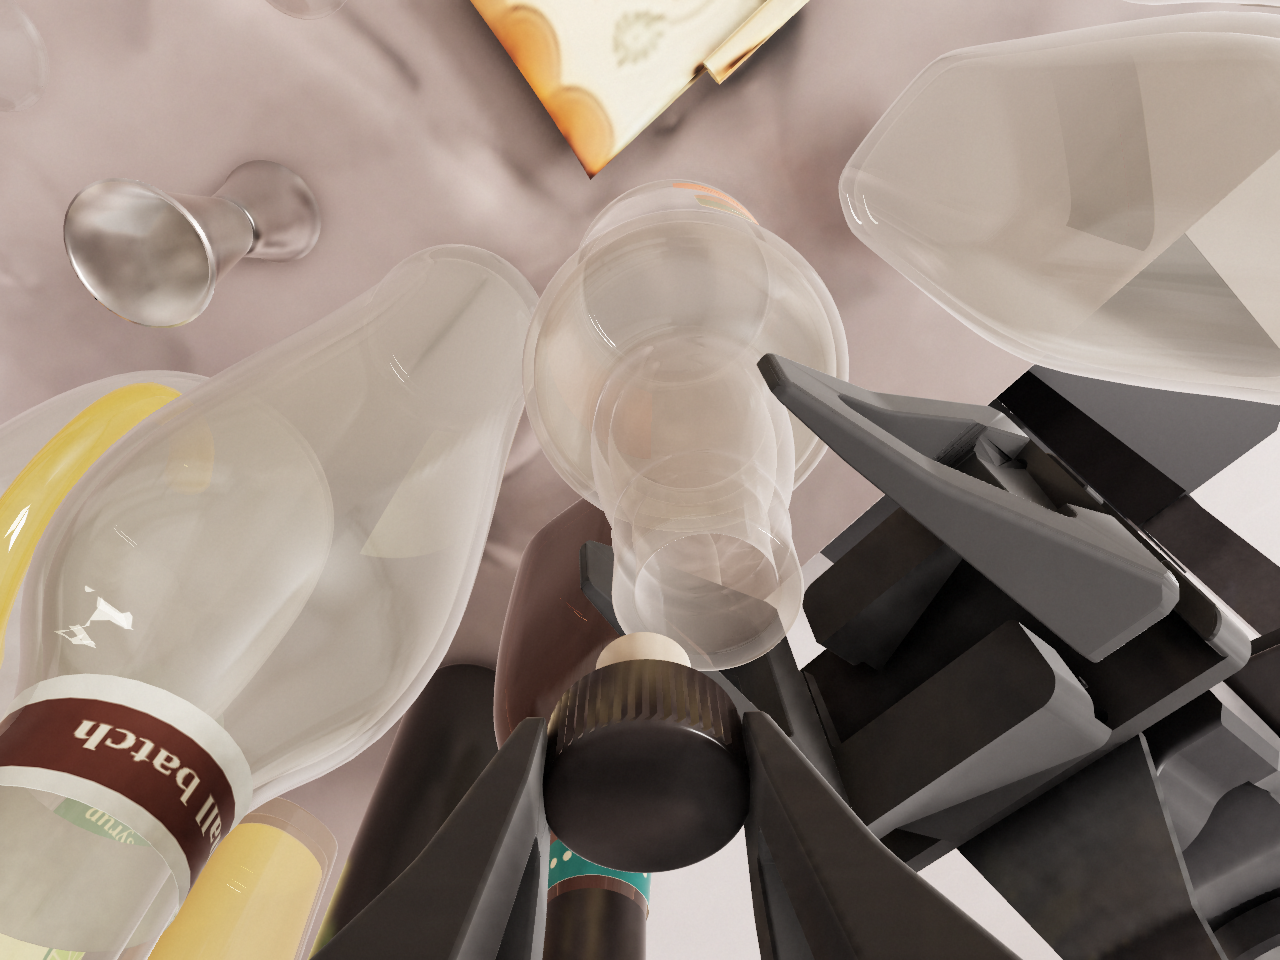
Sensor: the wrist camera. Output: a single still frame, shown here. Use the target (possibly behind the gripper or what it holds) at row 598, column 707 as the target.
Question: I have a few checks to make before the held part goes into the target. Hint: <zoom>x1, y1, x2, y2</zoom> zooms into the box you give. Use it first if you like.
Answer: <zoom>470, 410, 940, 880</zoom>
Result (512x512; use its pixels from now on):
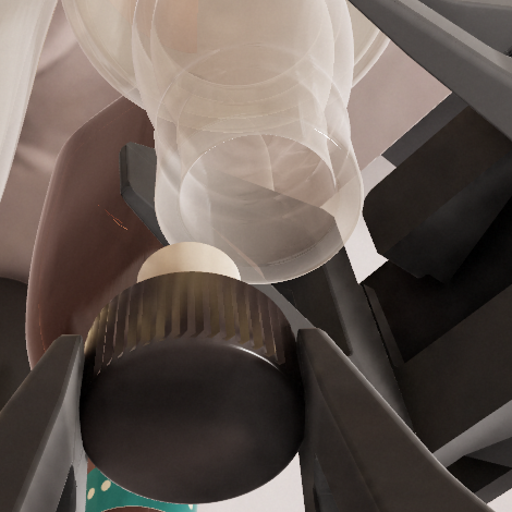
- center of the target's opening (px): (259, 205)
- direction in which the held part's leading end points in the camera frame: [-0.01, -0.43, 0.90]
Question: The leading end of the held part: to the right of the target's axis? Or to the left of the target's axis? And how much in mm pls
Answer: left, 10.7 mm
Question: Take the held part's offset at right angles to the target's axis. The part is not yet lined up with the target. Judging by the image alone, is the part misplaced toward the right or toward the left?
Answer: Toward the left
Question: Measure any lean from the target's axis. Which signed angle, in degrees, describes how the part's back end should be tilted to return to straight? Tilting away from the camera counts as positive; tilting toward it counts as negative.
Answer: +2°
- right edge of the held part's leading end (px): (240, 277)
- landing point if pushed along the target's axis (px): (188, 275)
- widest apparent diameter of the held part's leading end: 103 px
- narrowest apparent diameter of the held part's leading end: 81 px
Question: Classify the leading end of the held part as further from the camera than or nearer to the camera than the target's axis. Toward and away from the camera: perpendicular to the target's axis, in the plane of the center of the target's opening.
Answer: further
